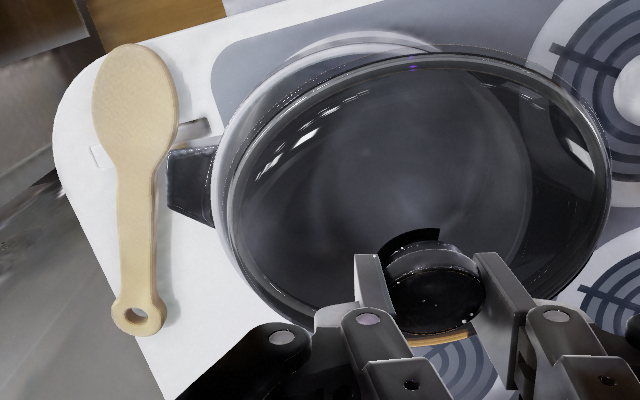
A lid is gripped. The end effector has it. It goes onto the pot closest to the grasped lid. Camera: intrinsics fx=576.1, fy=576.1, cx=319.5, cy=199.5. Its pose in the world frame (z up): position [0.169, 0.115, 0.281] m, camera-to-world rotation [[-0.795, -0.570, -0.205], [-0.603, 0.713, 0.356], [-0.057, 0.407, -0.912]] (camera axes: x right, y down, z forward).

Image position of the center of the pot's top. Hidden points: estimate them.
(368, 207)

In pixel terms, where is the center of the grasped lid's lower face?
(412, 214)

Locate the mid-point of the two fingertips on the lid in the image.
(422, 284)

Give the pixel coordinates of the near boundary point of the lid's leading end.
(401, 44)

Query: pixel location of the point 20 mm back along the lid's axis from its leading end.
(422, 261)

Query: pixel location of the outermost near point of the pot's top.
(346, 45)

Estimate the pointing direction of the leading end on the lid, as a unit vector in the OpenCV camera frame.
[-0.03, -0.68, 0.74]

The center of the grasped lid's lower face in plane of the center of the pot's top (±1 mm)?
no

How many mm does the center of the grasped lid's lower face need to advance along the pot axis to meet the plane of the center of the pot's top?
36.4 mm

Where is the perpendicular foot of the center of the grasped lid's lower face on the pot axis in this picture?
(370, 254)

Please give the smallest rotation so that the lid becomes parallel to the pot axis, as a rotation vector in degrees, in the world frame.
[12, 15, 0]

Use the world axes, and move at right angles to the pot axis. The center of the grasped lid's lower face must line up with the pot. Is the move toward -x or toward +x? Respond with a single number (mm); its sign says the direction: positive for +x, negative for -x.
1.2

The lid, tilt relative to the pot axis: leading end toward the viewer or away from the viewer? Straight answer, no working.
toward

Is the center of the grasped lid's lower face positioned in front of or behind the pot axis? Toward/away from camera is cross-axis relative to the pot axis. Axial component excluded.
in front

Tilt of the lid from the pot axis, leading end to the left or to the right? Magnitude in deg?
2 degrees left

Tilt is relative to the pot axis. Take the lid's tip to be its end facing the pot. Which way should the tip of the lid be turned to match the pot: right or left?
Right

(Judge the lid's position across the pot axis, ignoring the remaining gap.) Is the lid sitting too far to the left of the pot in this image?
No

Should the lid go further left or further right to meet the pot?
left

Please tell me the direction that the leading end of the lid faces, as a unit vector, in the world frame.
[0.26, -0.20, -0.94]
